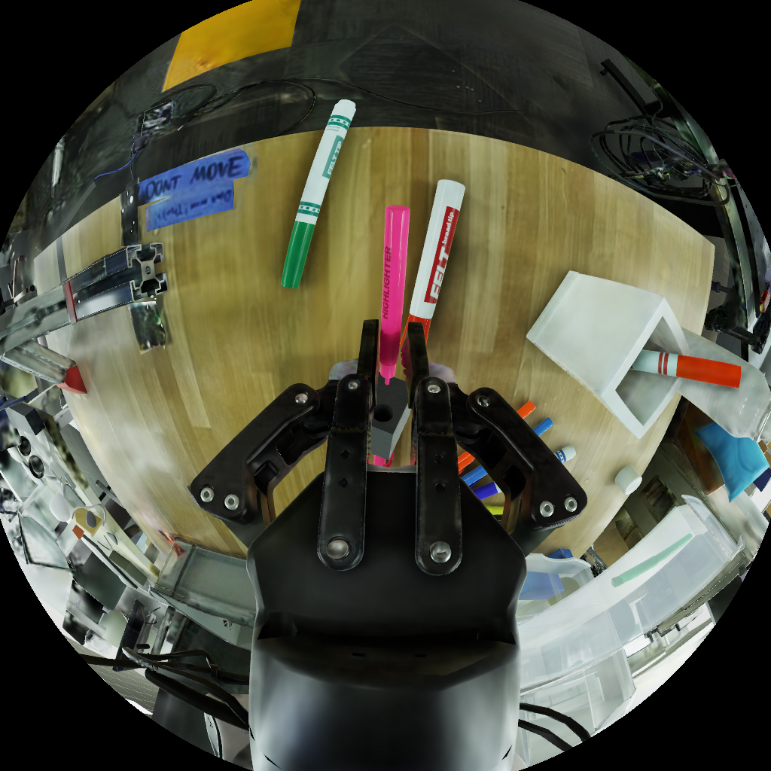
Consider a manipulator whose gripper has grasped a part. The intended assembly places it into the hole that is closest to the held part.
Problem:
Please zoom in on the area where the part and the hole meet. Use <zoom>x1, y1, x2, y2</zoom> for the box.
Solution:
<zoom>340, 320, 460, 440</zoom>
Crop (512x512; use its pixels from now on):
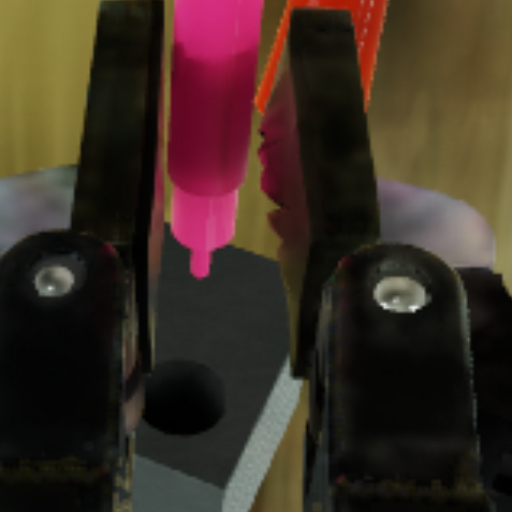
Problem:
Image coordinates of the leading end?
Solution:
[200, 274]
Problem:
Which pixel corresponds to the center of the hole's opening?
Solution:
[181, 396]
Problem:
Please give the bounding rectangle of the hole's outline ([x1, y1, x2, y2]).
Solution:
[134, 359, 227, 435]
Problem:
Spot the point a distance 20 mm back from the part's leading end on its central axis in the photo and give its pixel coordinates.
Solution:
[206, 168]
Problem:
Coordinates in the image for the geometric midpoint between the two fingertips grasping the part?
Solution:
[212, 65]
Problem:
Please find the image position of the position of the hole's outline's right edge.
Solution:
[227, 401]
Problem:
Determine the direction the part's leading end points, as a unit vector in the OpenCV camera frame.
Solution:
[-0.04, 0.64, 0.77]
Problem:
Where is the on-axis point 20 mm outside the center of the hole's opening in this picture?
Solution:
[189, 302]
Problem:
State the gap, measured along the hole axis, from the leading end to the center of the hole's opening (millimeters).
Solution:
10.5
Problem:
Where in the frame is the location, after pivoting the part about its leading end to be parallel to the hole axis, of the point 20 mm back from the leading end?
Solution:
[210, 168]
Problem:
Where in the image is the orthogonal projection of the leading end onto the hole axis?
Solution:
[185, 349]
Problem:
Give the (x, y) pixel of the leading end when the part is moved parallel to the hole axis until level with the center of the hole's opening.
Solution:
[195, 323]
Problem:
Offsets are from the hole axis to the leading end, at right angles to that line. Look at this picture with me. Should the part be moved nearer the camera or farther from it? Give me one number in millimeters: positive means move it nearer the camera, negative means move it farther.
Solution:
+12.8 mm
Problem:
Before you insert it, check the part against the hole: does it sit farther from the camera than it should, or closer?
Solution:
Farther
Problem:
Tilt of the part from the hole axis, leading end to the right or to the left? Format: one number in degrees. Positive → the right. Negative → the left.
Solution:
1
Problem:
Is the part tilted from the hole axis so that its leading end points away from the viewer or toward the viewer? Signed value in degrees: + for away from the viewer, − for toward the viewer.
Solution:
0
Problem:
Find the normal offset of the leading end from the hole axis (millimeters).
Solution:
12.8
